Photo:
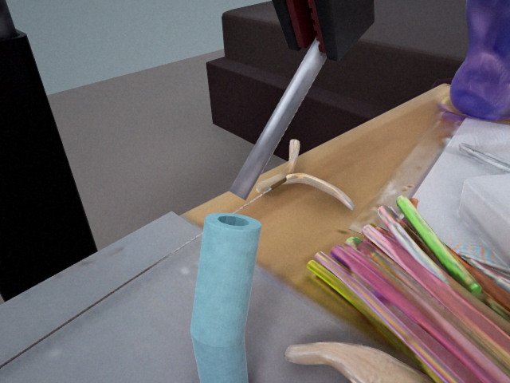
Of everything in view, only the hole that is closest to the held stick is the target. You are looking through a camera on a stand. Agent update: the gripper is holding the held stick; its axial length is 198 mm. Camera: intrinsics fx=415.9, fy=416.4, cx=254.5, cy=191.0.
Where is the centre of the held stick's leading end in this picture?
(237, 196)
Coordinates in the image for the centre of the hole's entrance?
(233, 220)
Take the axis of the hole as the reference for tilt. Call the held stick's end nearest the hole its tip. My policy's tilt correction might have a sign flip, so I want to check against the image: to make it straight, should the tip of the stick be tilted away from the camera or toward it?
The tip should be tilted away from the camera.
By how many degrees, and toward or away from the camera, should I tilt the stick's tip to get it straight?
11 degrees, away from the camera.
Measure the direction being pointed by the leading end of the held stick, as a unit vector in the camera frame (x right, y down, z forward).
[-0.49, 0.87, -0.01]
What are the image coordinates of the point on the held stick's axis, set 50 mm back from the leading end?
(307, 71)
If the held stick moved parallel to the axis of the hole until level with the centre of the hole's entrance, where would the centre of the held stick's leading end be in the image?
(233, 221)
